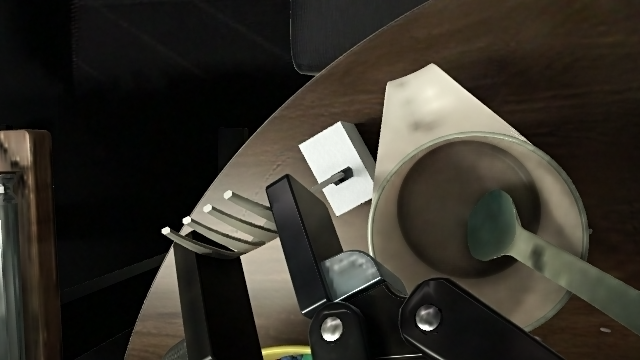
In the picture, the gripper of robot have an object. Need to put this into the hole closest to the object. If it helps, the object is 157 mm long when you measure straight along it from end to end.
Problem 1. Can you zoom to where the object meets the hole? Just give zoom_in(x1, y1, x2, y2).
zoom_in(280, 130, 380, 230)
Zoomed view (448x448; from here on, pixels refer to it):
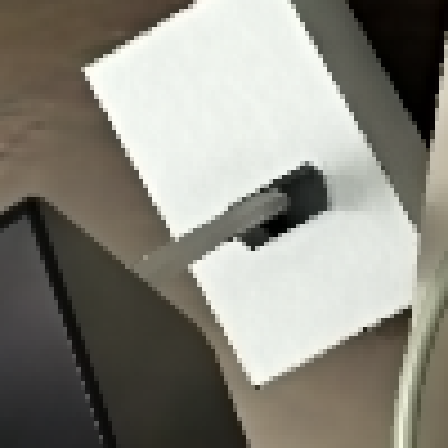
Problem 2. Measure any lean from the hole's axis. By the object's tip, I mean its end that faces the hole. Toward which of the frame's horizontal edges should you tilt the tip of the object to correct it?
Toward the bottom edge
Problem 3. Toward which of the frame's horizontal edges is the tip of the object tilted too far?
Toward the top edge
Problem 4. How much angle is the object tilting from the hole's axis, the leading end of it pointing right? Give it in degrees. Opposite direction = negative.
-2
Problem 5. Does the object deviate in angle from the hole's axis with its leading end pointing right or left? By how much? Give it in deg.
left, 2°
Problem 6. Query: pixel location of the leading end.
(252, 216)
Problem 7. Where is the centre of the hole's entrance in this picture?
(279, 207)
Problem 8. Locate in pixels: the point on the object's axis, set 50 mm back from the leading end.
(159, 272)
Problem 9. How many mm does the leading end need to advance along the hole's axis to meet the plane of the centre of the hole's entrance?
Can't tell exactly from nearly end-on: about 0 to 9 mm. A look from the side would help.
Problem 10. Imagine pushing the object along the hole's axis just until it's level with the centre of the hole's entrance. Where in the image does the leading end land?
(257, 214)
